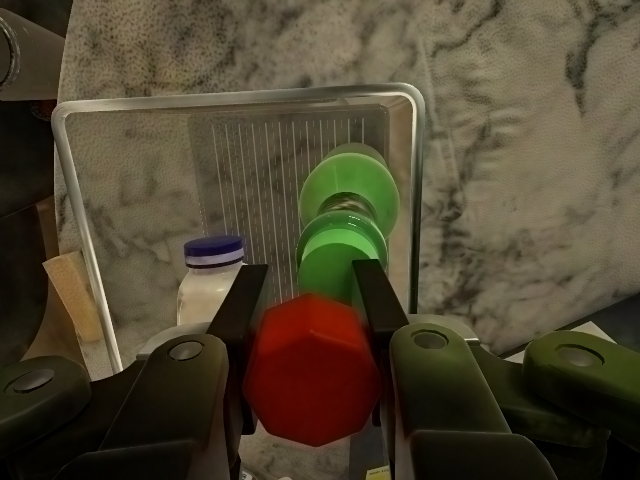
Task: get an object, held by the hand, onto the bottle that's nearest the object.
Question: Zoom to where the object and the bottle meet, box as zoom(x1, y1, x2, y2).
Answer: zoom(180, 200, 420, 440)
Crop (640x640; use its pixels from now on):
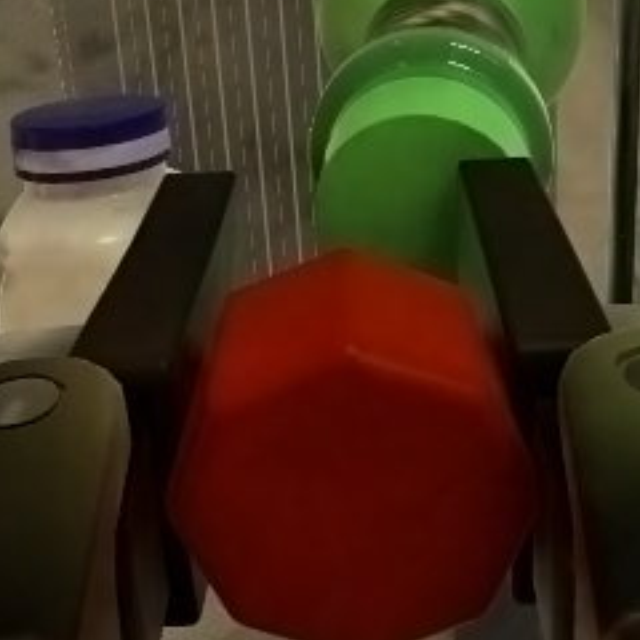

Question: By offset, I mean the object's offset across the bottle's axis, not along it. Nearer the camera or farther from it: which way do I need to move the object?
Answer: Nearer the camera.

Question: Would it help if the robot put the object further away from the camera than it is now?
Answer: No

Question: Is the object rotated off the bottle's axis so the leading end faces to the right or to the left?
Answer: left

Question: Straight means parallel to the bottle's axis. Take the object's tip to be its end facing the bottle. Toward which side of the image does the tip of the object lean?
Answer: Left

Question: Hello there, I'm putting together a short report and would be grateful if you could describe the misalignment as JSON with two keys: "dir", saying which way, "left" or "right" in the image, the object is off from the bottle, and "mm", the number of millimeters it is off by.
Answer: {"dir": "left", "mm": 3.0}

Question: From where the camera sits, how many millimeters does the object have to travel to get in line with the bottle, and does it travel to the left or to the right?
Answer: 3.0 mm, to the right

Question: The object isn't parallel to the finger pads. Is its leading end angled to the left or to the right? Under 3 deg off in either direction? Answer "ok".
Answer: ok

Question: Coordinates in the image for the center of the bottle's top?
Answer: (421, 217)

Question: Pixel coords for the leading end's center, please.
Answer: (352, 397)

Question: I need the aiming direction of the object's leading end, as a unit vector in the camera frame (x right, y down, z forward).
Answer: [-0.02, -0.30, 0.95]

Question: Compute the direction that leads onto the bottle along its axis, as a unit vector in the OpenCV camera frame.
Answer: [0.11, -0.31, 0.95]

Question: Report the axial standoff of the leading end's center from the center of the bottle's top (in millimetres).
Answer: 28.2 mm
